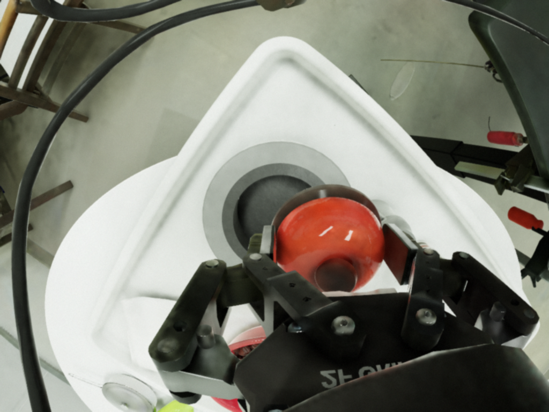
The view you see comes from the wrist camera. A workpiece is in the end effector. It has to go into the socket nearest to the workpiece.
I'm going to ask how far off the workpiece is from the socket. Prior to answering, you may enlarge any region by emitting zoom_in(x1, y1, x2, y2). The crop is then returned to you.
zoom_in(170, 100, 460, 390)
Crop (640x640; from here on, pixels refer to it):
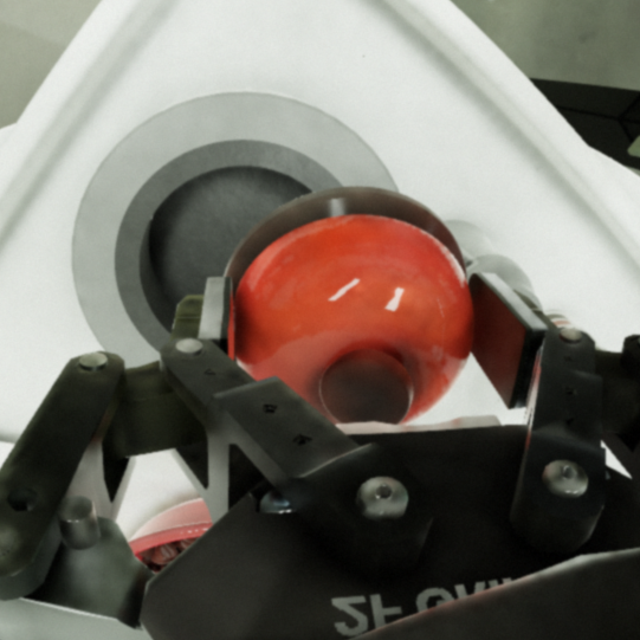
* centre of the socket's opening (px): [242, 268]
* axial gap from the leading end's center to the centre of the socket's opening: 43.4 mm
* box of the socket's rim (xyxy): [139, 166, 344, 360]

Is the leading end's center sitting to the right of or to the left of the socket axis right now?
right

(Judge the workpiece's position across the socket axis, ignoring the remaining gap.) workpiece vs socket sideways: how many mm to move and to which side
29.6 mm, left

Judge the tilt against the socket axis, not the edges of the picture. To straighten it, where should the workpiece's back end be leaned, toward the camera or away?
It should be leaned toward the camera.

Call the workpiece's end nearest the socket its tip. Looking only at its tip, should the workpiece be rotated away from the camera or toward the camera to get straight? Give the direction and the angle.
Away from the camera, 14.3°
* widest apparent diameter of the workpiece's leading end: 244 px
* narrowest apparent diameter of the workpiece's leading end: 194 px
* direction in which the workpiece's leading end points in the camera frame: [0.02, -0.52, 0.86]
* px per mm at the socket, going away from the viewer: 2.6
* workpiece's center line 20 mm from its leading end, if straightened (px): [358, 324]
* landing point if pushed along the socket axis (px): [323, 251]
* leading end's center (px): [345, 296]
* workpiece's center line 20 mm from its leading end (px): [355, 341]
